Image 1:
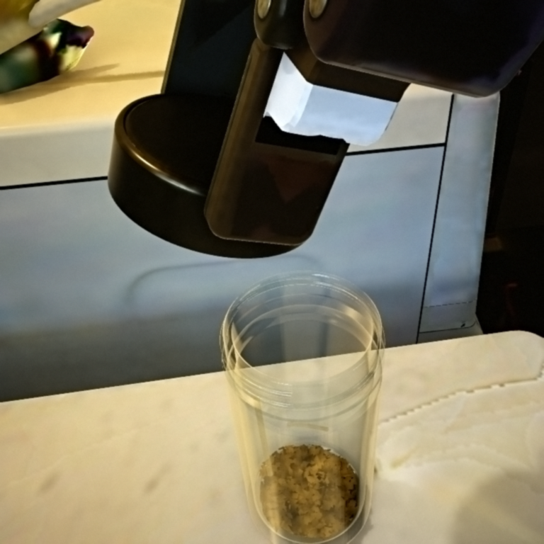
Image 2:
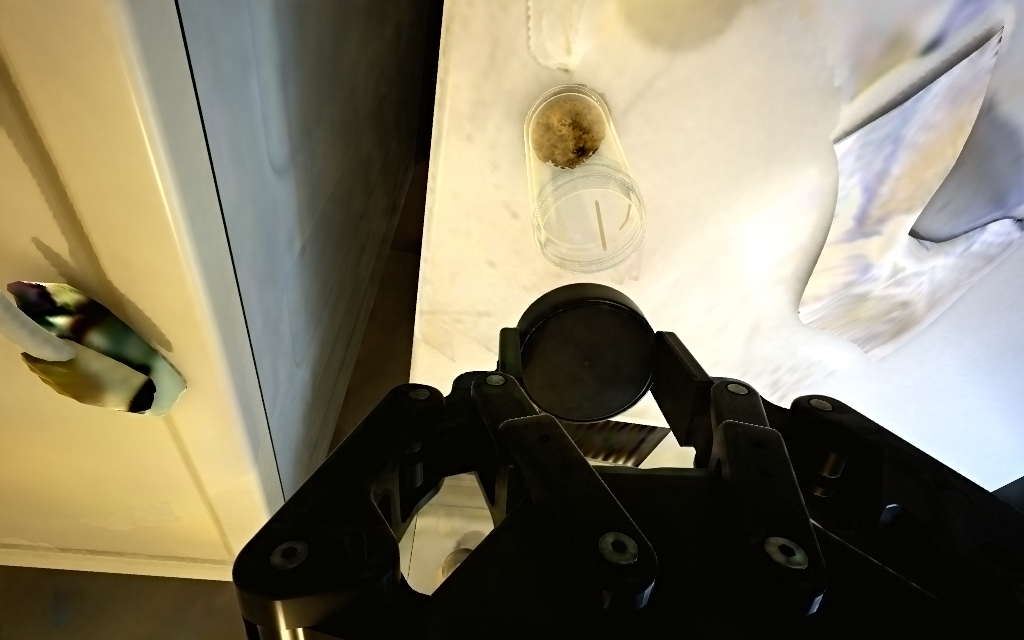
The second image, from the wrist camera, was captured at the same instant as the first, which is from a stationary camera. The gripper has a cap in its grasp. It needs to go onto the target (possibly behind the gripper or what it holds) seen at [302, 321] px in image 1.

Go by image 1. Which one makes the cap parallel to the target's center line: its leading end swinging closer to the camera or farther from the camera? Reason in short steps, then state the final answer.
If it were straight, the cap would be seen about 56° from end-on
It's seen about 61° from end-on
Its back end leans 61 - 56 = 5° farther from the camera, so its leading end points closer to the camera
So: Farther
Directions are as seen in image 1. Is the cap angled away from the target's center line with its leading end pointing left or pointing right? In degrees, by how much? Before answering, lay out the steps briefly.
Leading end at (214, 194)
10 mm back along its center line: (224, 156)
If it were straight, that would be at (210, 157)
The difference has a component of 13.7 px right
At about 4.42 px/mm, that's 13.7 / 4.42 = 3.1 mm
Its back end leans asin(3.1 / 10) = 18° that way, so its leading end points left
So: Left, 18°
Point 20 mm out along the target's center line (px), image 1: (300, 267)
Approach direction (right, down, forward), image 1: [0.05, 0.75, 0.66]
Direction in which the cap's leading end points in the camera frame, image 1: [-0.26, 0.78, 0.57]
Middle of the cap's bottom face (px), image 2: (580, 345)
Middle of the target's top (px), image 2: (590, 234)
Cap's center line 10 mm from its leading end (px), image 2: (584, 359)
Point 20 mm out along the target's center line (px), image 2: (597, 265)
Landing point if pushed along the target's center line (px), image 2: (570, 270)
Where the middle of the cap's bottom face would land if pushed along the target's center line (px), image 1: (231, 323)
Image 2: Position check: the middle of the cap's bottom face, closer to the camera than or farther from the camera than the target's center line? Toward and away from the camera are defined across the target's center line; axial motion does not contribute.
Farther
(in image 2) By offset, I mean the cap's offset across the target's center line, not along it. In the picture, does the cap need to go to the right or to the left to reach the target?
It needs to go to the right.
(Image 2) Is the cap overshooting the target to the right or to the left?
left
